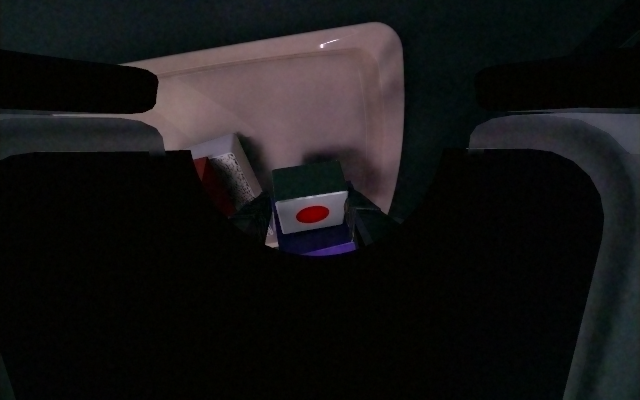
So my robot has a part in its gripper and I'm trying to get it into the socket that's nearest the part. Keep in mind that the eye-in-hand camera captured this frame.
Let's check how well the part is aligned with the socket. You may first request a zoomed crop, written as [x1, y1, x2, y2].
[250, 90, 420, 260]
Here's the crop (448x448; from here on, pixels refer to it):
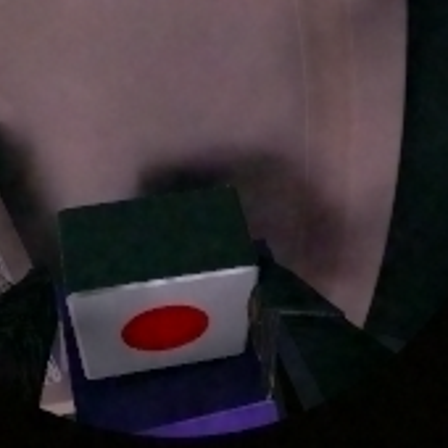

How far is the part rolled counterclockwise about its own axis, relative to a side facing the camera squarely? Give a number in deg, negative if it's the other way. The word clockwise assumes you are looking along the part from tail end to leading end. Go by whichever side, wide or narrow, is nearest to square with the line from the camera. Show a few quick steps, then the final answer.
Across its leading end, its midline runs from (81, 343) to (235, 317)
Square to the camera, that would run from (81, 337) to (237, 323)
So it's rolled about 5° counterclockwise
Answer: 5

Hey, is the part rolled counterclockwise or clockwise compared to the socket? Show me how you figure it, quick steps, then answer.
Across its leading end, its midline runs from (81, 343) to (235, 317)
Matched to the socket, that would run from (82, 346) to (235, 315)
So it's rolled about 2° clockwise
Answer: Clockwise

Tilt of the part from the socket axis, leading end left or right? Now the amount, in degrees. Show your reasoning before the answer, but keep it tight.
Leading end at (159, 330)
30 mm back along its center line: (153, 256)
If it were straight, that would be at (143, 258)
The difference has a component of 10.3 px right
At about 4.96 px/mm, that's 10.3 / 4.96 = 2.1 mm
Its tail end leans asin(2.1 / 30) = 4° that way, so its leading end points left
Answer: 4° left
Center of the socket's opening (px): (181, 330)
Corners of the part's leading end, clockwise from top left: (77, 307), (226, 283), (245, 354), (86, 382)
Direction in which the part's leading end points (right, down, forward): [0.01, 0.55, 0.84]
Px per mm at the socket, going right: 4.2
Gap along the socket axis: 1.3 mm
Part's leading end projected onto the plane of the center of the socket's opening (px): (160, 333)
